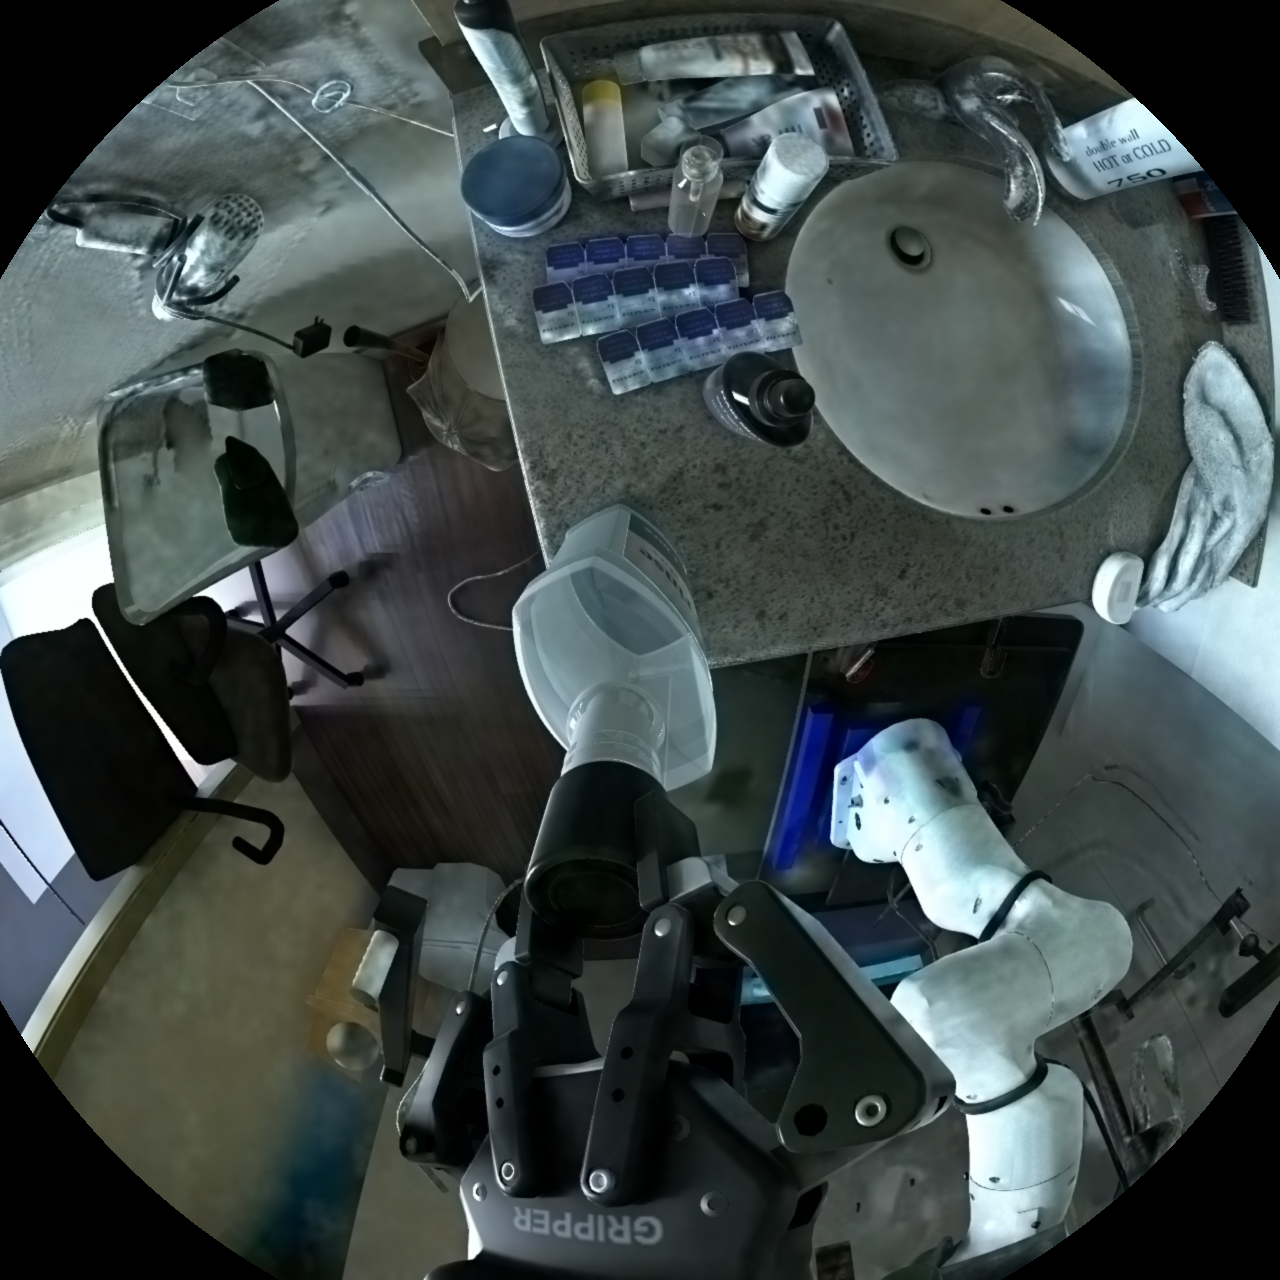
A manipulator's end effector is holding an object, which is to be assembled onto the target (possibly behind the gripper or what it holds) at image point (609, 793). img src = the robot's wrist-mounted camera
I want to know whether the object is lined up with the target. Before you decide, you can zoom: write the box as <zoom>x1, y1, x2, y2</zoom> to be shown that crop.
<zoom>440, 710, 690, 960</zoom>
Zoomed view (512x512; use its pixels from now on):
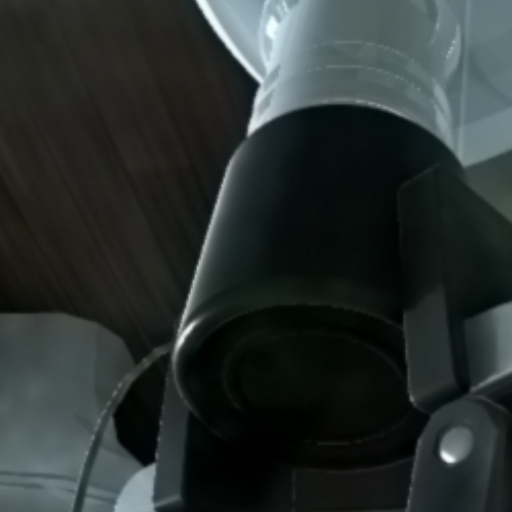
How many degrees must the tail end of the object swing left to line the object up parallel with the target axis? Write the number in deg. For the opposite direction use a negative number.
-2
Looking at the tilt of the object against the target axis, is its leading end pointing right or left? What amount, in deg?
2° right
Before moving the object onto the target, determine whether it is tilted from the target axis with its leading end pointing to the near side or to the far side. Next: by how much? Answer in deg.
4° to the far side
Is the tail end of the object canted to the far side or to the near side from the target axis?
Near side
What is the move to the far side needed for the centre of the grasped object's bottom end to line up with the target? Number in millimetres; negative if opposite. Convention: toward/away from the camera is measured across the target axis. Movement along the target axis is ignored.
1.6
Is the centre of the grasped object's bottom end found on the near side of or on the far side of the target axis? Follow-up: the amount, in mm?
1.6 mm to the near side
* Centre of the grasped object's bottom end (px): (347, 203)
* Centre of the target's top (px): (347, 171)
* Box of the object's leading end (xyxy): [224, 101, 473, 290]
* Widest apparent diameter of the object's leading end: 250 px
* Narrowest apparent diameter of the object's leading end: 186 px
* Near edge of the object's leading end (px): (358, 102)
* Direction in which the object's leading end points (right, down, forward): [0.04, -0.37, 0.93]
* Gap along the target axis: 9.3 mm
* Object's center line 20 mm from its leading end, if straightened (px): (339, 294)
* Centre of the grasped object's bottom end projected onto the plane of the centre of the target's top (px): (351, 165)
